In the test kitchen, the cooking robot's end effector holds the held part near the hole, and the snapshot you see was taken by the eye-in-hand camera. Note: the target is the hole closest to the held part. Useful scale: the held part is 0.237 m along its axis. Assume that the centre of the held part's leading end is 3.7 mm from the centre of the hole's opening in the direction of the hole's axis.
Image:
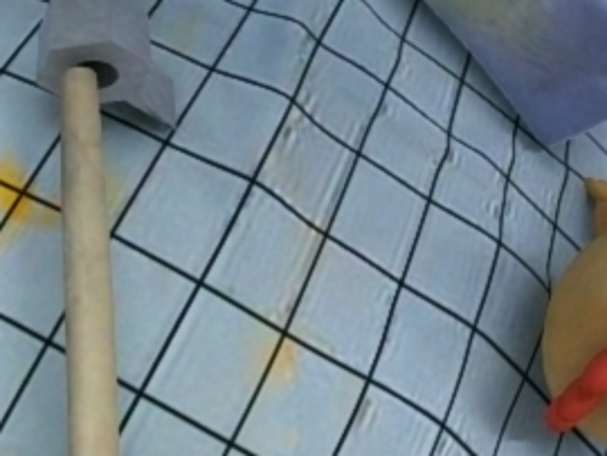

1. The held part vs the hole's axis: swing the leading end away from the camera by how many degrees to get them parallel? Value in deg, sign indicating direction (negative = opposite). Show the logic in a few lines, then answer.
Leading end at (78, 74)
50 mm back along its center line: (82, 202)
If it were straight, that would be at (79, 200)
The difference has a component of 1.4 px away from the camera
At about 1.41 px/mm, that's 1.4 / 1.41 = 1.0 mm
Its rear end leans asin(1.0 / 50) = 1° that way, so its leading end points toward the camera
Answer: 1

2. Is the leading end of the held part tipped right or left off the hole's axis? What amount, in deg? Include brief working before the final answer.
Leading end at (78, 74)
50 mm back along its center line: (82, 202)
If it were straight, that would be at (79, 200)
The difference has a component of 3.6 px right
At about 3.3 px/mm, that's 3.6 / 3.3 = 1.1 mm
Its rear end leans asin(1.1 / 50) = 1° that way, so its leading end points left
Answer: Left, 1°

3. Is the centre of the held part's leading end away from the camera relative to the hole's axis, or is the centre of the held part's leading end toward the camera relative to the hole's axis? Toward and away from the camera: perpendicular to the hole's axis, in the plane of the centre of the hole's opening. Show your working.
Leading end at (78, 74), hole at (93, 75)
Gap along the axis ≈ 3.7 mm
Pushed straight in, it lands at (78, 66)
Its miss has a component of 9.4 px toward the camera
Scale that way ≈ 1.72 px/mm
Offset = 9.4 / 1.72 = 5.5 mm
Answer: Toward
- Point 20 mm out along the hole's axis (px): (93, 120)
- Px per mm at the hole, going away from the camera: 1.7
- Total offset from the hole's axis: 7.3 mm
